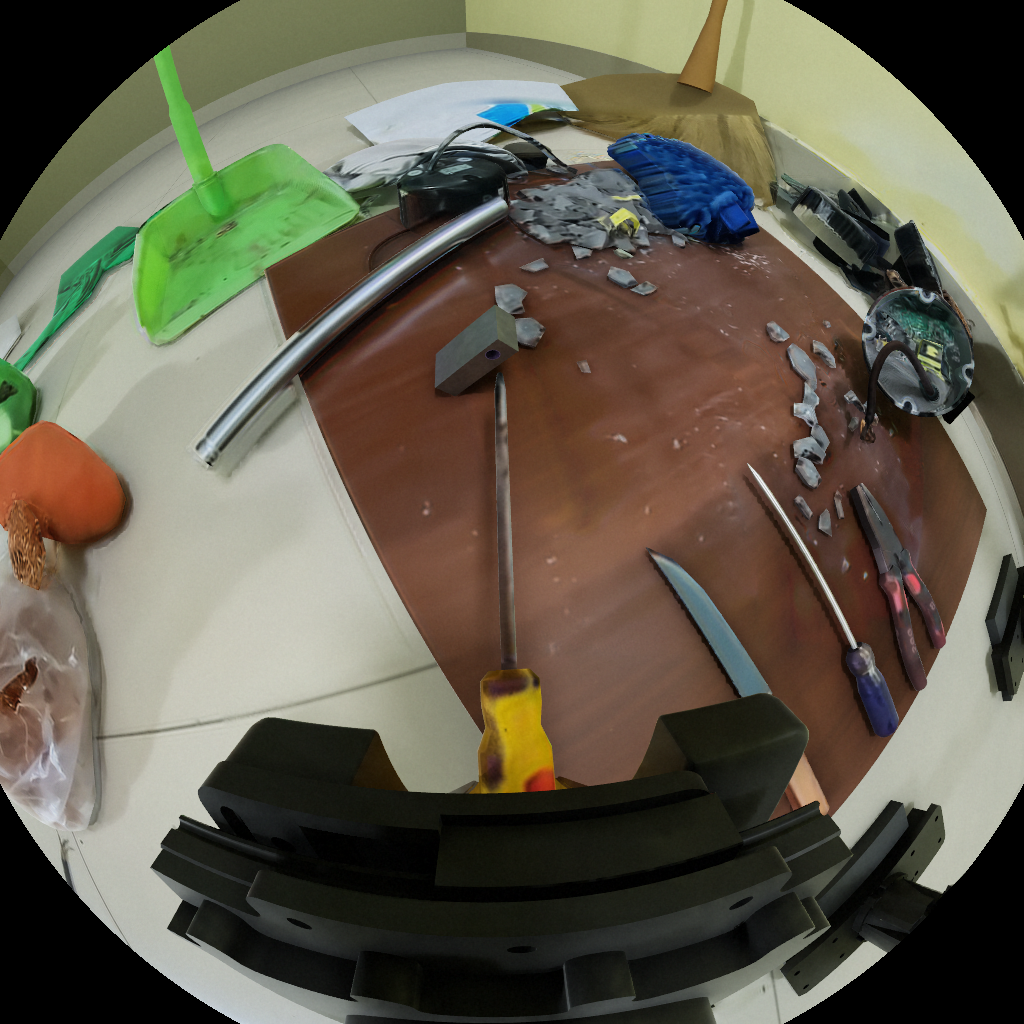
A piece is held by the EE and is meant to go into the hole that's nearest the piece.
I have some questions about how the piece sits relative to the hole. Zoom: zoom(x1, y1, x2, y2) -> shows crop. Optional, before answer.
zoom(440, 310, 540, 410)
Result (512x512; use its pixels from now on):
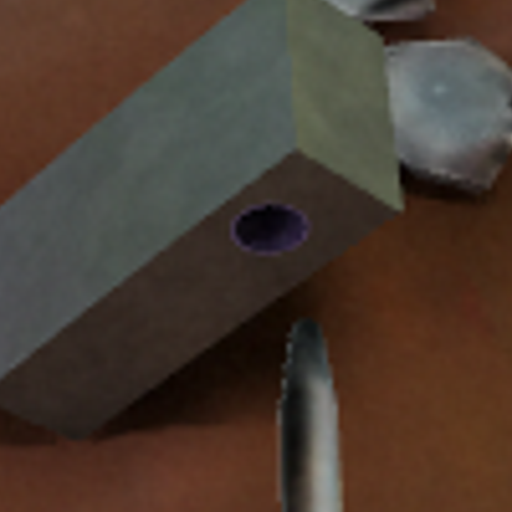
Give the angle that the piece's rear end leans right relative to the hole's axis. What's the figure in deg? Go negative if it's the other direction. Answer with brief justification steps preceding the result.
Leading end at [306, 328]
20 mm back along its center line: [314, 469]
If it were straight, that would be at [317, 479]
The difference has a component of 2.9 px left
At about 9.85 px/mm, that's 2.9 / 9.85 = 0.3 mm
Its rear end leans asin(0.3 / 20) = 1° that way, so its leading end points right
So: -1
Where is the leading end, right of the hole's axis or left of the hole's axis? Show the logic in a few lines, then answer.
Leading end at [306, 328], hole at [269, 229]
Gap along the axis ≈ 17.5 mm
Pushed straight in, it lands at [296, 209]
Its miss has a component of 28.3 px right
Scale that way ≈ 8.93 px/mm
Offset = 28.3 / 8.93 = 3.2 mm
So: Right
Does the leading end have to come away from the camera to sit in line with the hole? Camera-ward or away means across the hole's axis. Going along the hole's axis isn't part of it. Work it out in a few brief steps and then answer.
Leading end at [306, 328], hole at [269, 229]
Gap along the axis ≈ 17.5 mm
Pushed straight in, it lands at [296, 209]
Its miss has a component of 17.1 px towards the camera
Scale that way ≈ 5.78 px/mm
Offset = 17.1 / 5.78 = 3.0 mm
So: Yes
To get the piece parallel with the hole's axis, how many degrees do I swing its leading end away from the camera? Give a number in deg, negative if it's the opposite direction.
-5
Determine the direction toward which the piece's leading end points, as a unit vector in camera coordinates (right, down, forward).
[-0.06, -0.91, 0.41]
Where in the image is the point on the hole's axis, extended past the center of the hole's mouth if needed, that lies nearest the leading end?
[277, 347]
